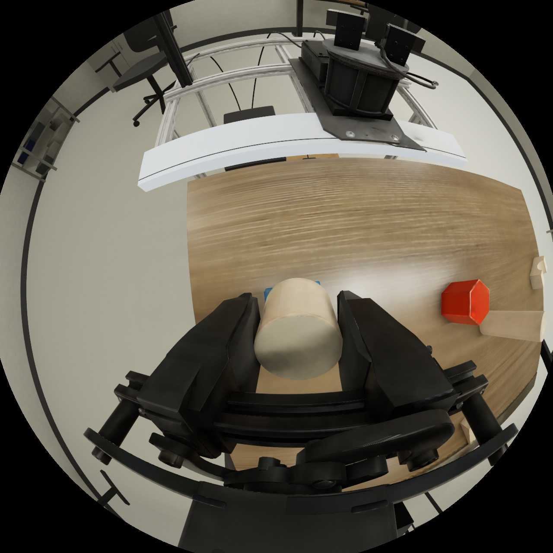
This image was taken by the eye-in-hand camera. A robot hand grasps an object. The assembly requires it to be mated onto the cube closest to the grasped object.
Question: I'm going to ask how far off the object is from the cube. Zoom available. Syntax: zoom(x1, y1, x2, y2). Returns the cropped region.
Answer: zoom(230, 250, 370, 390)
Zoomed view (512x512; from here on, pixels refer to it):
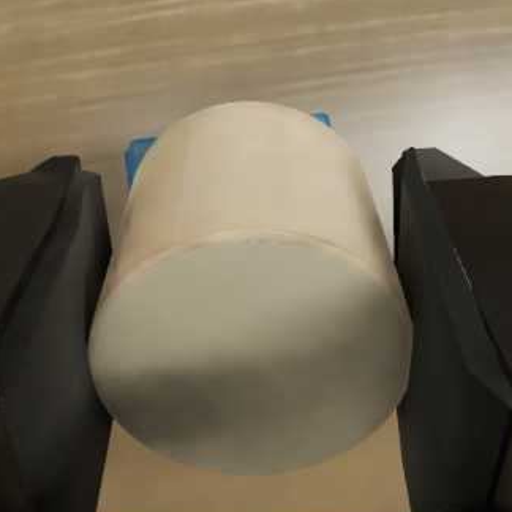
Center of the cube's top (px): (241, 225)
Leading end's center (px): (250, 212)
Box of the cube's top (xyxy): [125, 110, 354, 336]
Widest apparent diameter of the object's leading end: 239 px
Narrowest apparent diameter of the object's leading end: 207 px
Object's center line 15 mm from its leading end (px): (250, 283)
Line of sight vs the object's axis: 30°
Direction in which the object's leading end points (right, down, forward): [0.10, -0.35, 0.93]
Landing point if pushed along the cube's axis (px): (244, 206)
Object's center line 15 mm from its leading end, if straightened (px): (260, 221)
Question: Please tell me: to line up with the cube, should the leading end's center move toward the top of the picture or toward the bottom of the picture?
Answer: Down
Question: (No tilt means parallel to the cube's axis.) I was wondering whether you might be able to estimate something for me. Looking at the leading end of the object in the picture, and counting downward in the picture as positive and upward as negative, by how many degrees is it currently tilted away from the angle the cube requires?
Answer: -26°
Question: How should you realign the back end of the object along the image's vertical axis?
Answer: Tilt it up
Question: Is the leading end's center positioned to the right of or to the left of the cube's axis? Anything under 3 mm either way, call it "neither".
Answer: neither
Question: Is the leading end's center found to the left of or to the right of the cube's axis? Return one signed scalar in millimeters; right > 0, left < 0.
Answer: 0.4
